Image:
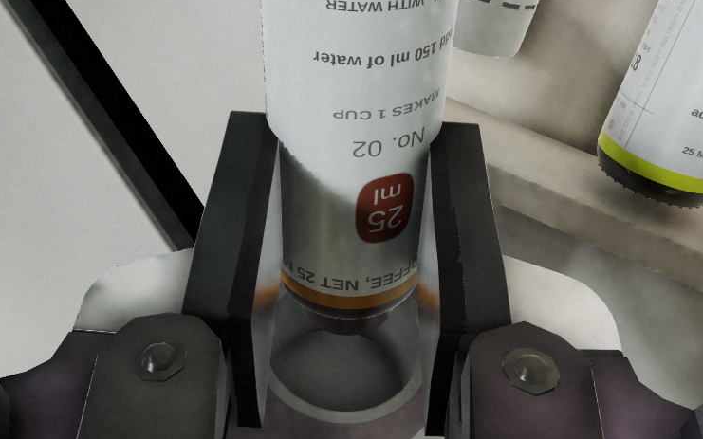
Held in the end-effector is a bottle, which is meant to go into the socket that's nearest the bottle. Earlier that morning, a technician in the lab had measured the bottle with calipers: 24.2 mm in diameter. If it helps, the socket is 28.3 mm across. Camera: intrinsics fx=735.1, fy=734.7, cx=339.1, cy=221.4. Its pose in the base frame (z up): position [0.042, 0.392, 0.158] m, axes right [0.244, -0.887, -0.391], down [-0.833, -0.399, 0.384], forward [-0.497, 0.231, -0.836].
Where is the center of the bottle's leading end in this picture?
(346, 299)

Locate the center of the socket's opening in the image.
(343, 337)

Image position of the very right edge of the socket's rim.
(420, 350)

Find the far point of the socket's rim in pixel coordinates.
(353, 274)

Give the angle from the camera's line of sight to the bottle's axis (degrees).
42°

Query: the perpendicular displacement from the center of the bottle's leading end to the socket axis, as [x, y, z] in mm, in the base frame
[-0.5, -0.9, 1.3]

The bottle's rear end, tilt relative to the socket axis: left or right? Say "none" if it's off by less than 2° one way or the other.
left

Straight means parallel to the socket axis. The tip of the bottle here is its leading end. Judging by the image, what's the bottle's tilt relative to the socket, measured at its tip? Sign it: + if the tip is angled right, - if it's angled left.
5°

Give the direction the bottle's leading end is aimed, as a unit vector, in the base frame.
[-0.96, -0.13, -0.26]

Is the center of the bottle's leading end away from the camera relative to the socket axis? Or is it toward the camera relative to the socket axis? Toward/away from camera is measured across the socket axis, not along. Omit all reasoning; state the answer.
away

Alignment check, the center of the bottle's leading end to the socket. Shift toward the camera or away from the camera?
toward

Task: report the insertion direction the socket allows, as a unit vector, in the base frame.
[-0.92, 0.00, -0.38]

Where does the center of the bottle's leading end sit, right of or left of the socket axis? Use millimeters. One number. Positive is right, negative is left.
0

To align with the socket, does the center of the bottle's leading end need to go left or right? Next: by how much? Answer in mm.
0 mm

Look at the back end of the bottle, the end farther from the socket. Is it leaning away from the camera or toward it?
Away
